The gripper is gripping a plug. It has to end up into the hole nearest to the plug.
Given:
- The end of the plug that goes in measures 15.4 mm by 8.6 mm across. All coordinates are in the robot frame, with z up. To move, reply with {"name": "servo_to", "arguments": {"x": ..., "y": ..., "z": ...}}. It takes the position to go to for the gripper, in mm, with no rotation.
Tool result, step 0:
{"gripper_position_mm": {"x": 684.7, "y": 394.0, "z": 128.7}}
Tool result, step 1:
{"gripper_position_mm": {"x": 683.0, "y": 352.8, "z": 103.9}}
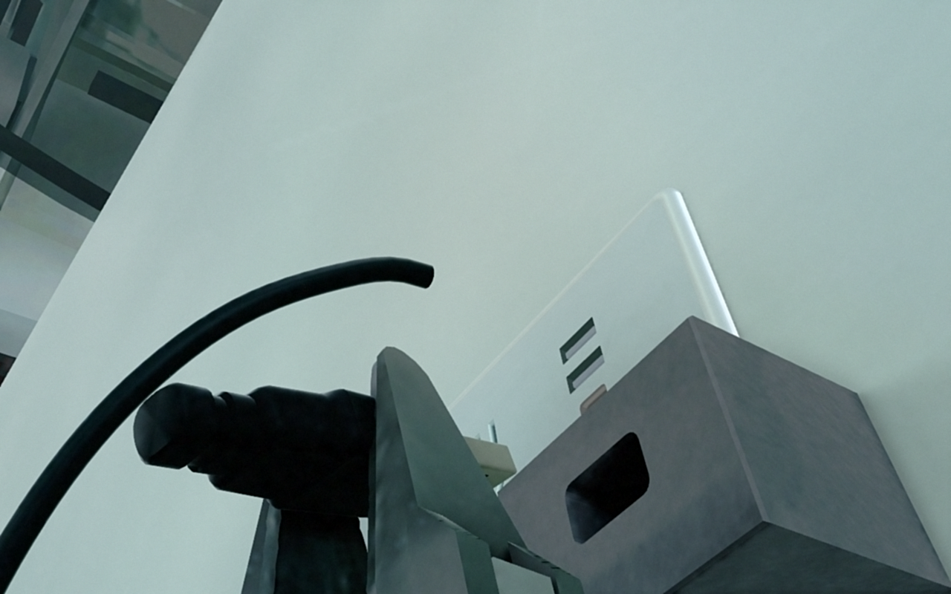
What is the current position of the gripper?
{"x": 683.0, "y": 352.8, "z": 103.9}
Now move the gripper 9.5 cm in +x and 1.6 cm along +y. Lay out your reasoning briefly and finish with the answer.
Now at {"x": 683.0, "y": 352.8, "z": 103.9}
Move by {"x": 95.0, "y": 16.0, "z": 0.0}
x: 683.0 + 95.0 = 778.0
y: 352.8 + 16.0 = 368.8
z: 103.9 + 0.0 = 103.9
Answer: {"name": "servo_to", "arguments": {"x": 778.0, "y": 368.8, "z": 103.9}}
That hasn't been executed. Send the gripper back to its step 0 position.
{"name": "servo_to", "arguments": {"x": 684.7, "y": 394.0, "z": 128.7}}
